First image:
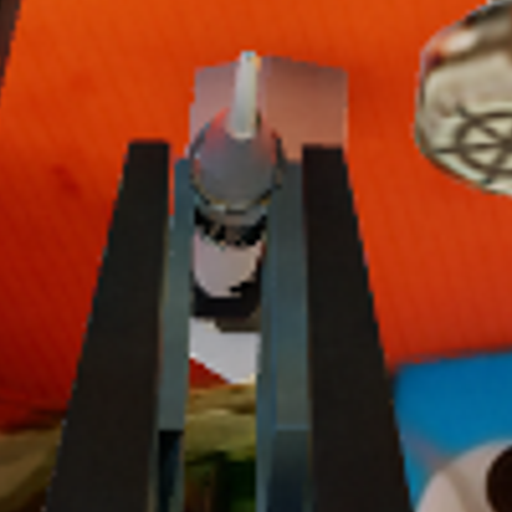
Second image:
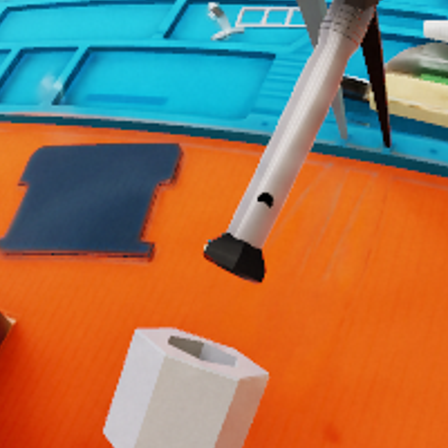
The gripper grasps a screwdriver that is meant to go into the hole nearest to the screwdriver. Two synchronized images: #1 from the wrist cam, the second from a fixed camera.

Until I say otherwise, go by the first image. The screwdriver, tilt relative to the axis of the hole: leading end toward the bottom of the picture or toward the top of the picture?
down

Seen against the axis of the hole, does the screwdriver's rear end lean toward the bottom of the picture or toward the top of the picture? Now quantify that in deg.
up, 3.8 degrees

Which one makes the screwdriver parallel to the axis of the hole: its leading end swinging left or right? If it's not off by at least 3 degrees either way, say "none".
right
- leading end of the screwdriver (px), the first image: (223,273)
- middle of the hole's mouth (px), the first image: (238,280)
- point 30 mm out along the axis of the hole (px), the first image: (215,268)
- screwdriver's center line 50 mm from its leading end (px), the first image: (230,218)
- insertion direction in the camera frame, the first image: [0.20, 0.24, 0.95]
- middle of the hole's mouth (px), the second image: (203,351)
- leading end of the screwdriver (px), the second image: (229,269)
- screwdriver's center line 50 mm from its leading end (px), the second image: (330,58)
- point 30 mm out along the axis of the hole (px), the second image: (247,216)
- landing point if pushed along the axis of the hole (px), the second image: (202,350)
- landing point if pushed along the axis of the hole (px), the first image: (237,280)
